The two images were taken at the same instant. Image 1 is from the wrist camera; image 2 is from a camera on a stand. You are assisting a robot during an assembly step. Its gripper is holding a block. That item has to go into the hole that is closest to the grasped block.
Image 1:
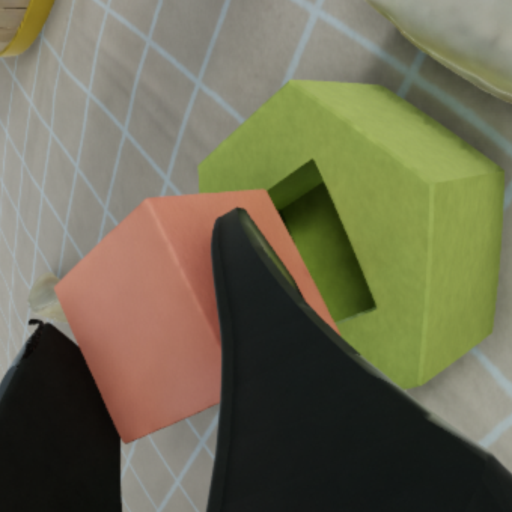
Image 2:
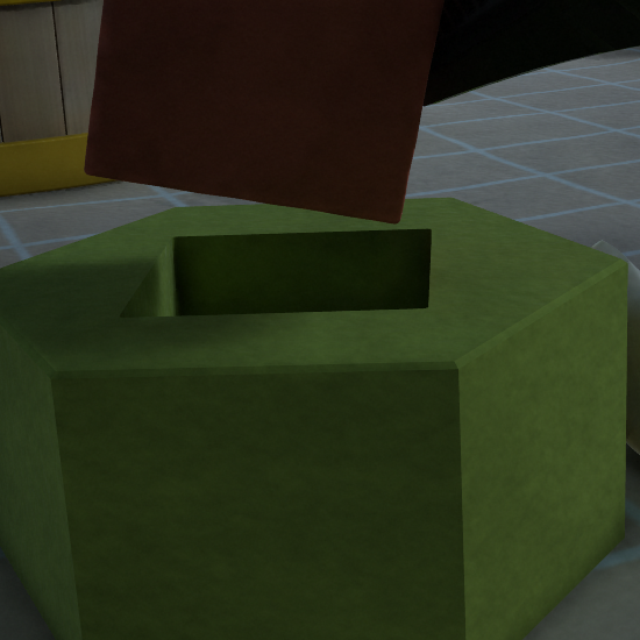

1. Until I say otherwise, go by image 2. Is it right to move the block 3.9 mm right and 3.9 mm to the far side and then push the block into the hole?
Not yet. Swing the block's back end 13° left and 3° to the far side, pivoting on its leading end. Twist it 5° clockwise, as seen from its back end. Then make that move, and push it straight in.

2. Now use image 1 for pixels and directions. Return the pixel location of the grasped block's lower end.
[247, 295]

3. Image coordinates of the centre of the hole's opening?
[294, 259]

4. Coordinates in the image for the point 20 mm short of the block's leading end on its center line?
[187, 315]

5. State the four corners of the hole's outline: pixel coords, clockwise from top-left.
[226, 220], [312, 156], [378, 309], [276, 347]

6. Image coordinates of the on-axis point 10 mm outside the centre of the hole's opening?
[263, 268]

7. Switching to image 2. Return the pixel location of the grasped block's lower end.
[248, 162]

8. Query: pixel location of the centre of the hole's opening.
[287, 269]

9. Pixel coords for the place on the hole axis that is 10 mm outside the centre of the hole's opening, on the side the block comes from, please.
[282, 190]

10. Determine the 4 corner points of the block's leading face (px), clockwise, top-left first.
[121, 107], [384, 150], [400, 228], [81, 177]

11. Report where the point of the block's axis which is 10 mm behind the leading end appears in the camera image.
[261, 80]

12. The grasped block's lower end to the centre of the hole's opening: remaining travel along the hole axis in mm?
14.5 mm

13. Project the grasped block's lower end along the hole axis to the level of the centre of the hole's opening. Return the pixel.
[257, 279]

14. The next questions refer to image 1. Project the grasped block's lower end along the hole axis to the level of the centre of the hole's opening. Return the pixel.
[292, 281]
